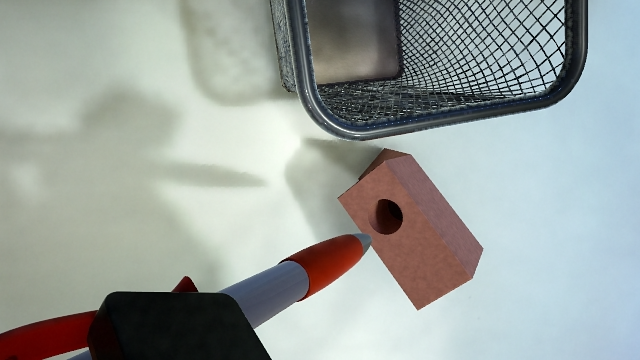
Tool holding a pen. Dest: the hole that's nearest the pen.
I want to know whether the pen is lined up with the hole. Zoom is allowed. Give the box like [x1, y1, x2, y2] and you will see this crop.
[310, 150, 430, 270]
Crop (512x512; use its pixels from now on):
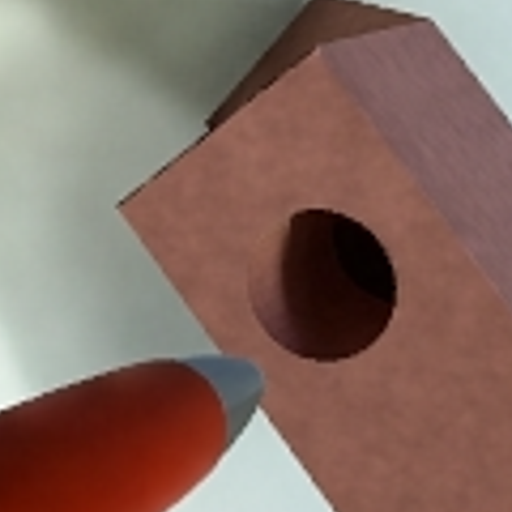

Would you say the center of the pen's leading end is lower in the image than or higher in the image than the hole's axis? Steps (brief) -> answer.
Leading end at [242, 382], hole at [320, 285]
Gap along the axis ≈ 24.5 mm
Pushed straight in, it lands at [327, 323]
Its miss has a component of 36.7 px toward the bottom of the picture
Scale that way ≈ 10.15 px/mm
Offset = 36.7 / 10.15 = 3.6 mm
So: Lower

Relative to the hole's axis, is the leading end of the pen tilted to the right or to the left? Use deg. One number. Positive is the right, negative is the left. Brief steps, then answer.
Leading end at [242, 382]
30 mm back along its center line: [98, 460]
If it were straight, that would be at [98, 482]
The difference has a component of 0.3 px to the left
At about 13.18 px/mm, that's 0.3 / 13.18 = 0.0 mm
Its rear end leans asin(0.0 / 30) = 0° that way
So: 0

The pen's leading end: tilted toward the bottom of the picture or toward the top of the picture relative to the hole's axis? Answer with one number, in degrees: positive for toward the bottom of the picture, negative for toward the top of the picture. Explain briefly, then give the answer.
Leading end at [242, 382]
30 mm back along its center line: [98, 460]
If it were straight, that would be at [98, 482]
The difference has a component of 21.8 px toward the top of the picture
At about 13.84 px/mm, that's 21.8 / 13.84 = 1.6 mm
Its rear end leans asin(1.6 / 30) = 3° that way, so its leading end points toward the bottom of the picture
So: 3

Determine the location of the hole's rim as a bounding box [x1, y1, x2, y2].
[247, 209, 395, 361]

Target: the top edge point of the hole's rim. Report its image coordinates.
[321, 208]

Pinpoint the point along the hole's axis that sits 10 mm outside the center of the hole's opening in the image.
[287, 305]
